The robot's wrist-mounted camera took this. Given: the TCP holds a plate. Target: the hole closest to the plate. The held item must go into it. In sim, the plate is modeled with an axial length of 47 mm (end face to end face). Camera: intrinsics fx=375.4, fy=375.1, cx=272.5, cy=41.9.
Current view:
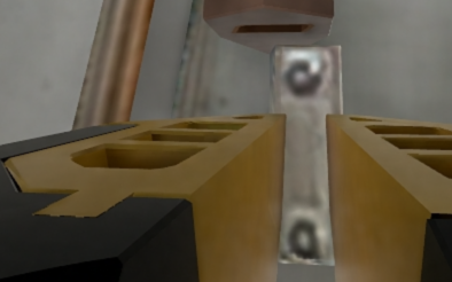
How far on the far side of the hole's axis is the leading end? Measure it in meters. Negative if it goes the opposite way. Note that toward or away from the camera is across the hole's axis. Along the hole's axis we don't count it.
-0.0035
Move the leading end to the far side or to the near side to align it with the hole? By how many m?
far side, 0.0035 m
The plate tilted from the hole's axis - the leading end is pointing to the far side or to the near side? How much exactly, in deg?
far side, 1 degree
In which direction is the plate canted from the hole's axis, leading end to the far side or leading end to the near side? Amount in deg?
far side, 1 degree
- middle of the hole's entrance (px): [270, 28]
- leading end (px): [304, 45]
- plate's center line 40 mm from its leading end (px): [305, 232]
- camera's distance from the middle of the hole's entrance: 9.3 cm
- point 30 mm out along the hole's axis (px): [269, 155]
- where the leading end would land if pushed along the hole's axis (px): [304, 25]
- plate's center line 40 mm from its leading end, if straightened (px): [306, 231]
